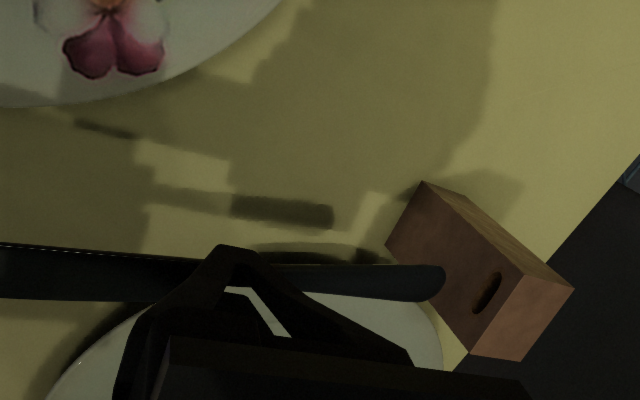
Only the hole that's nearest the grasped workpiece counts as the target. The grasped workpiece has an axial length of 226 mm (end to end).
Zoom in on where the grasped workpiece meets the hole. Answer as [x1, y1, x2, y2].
[300, 130, 530, 360]
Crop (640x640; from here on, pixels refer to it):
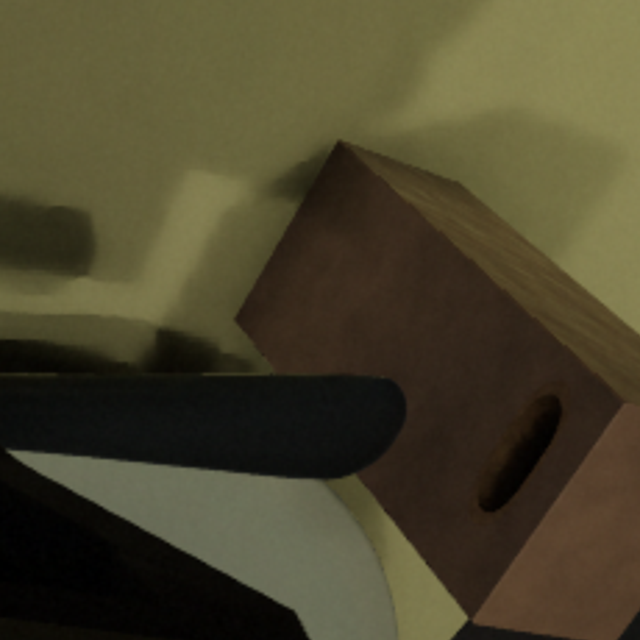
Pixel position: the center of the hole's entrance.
(518, 453)
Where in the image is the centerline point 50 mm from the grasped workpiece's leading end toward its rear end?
(162, 421)
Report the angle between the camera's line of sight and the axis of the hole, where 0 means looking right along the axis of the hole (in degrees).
42 degrees
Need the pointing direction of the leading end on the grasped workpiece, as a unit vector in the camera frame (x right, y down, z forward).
[0.83, 0.12, 0.55]
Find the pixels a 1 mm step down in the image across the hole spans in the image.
5.8
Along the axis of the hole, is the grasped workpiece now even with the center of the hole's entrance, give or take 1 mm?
No
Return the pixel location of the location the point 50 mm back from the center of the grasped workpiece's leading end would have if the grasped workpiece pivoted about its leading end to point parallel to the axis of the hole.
(156, 373)
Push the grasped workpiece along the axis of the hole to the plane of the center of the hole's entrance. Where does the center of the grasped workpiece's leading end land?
(501, 454)
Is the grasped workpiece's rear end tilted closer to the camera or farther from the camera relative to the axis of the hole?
Closer
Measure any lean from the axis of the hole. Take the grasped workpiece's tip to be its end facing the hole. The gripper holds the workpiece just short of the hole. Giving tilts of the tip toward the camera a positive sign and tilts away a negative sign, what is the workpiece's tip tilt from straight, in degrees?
-4°
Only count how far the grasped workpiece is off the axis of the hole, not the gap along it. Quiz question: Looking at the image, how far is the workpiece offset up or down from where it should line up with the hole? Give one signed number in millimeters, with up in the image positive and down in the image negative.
-0.8 mm
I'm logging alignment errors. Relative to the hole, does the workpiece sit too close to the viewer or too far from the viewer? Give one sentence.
It sits too far from the viewer.
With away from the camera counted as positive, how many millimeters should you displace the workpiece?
-3.6 mm
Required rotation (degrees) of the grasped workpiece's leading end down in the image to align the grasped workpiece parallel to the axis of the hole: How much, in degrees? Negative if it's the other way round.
8
